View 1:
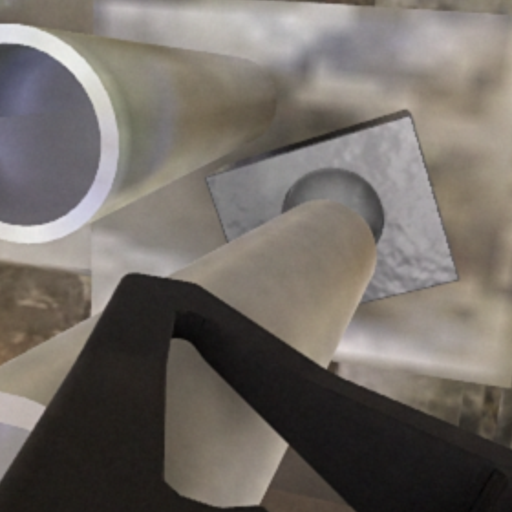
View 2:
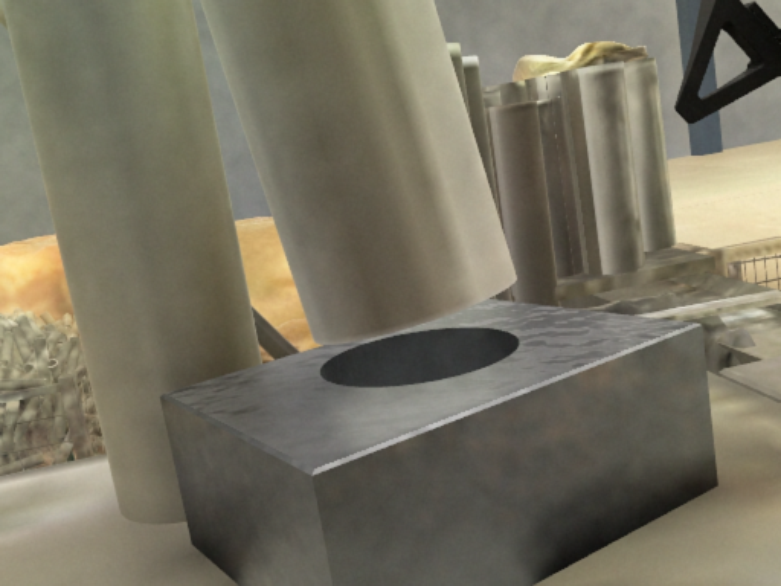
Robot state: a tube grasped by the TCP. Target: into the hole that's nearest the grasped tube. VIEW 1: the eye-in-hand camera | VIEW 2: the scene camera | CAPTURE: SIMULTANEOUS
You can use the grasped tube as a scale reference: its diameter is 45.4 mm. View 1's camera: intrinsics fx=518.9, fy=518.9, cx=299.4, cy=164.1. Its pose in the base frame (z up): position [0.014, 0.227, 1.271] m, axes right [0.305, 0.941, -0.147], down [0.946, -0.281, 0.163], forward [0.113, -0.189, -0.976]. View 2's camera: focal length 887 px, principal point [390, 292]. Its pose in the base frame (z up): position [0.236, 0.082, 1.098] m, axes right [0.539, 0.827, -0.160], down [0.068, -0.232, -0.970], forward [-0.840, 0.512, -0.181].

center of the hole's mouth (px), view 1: [331, 218]
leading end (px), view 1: [323, 252]
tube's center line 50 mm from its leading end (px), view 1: [289, 287]
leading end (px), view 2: [414, 307]
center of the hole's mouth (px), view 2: [418, 354]
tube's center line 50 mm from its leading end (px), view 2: [343, 81]
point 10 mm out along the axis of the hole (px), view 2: [412, 312]
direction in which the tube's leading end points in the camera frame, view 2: [0.30, 0.95, 0.12]
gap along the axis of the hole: 13.4 mm
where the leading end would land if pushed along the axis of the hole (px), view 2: [424, 367]
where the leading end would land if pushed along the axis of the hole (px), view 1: [326, 242]
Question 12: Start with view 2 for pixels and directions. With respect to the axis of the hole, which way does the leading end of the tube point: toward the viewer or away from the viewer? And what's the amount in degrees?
toward, 3°
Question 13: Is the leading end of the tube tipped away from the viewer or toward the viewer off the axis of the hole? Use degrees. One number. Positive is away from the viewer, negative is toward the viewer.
-3
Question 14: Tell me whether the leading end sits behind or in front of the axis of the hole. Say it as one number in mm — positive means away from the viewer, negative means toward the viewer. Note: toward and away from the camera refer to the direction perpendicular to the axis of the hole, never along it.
-11.6
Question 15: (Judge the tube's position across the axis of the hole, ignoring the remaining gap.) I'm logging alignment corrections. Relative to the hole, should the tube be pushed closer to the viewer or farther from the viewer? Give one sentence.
It should be pushed farther from the viewer.
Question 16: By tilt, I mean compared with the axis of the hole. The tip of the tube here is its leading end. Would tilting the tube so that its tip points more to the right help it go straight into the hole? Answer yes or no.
no
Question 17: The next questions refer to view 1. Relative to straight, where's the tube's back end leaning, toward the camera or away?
It's leaning toward the camera.
